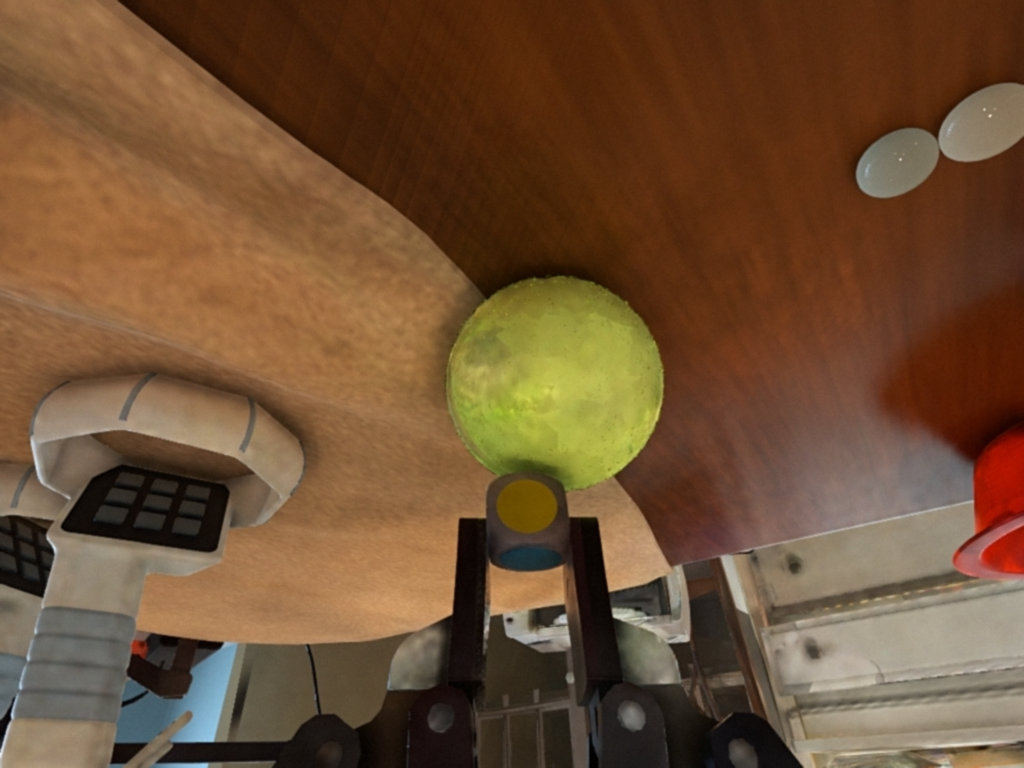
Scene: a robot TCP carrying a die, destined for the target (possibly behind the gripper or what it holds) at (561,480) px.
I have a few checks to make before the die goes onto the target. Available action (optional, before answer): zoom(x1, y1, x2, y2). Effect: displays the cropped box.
zoom(370, 400, 610, 640)
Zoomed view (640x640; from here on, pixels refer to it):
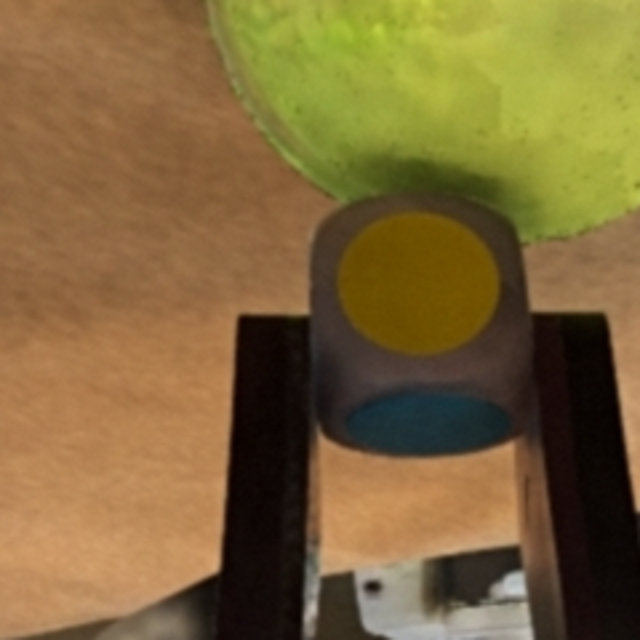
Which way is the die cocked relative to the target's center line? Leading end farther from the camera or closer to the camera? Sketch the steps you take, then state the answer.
If it were straight, the die would be seen about 64° from end-on
It's seen about 61° from end-on
Its tail end leans 64 - 61 = 3° closer to the camera, so its leading end points farther from the camera
Answer: Farther
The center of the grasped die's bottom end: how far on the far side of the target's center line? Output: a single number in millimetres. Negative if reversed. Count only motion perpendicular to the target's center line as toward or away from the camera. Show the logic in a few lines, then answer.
Leading end at (413, 236), target at (510, 214)
Gap along the axis ≈ 2.7 mm
Pushed straight on, it lands at (412, 211)
Its miss has a component of 8.9 px closer to the camera
Scale that way ≈ 4.46 px/mm
Offset = 8.9 / 4.46 = 2.0 mm
Answer: -2.0
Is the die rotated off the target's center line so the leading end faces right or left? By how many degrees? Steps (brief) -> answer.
Leading end at (413, 236)
10 mm back along its center line: (417, 330)
If it were straight, that would be at (417, 332)
The difference has a component of 0.3 px left
At about 10.48 px/mm, that's 0.3 / 10.48 = 0.0 mm
Its tail end leans asin(0.0 / 10) = 0° that way
Answer: 0°
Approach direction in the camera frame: [-0.03, -0.80, 0.59]
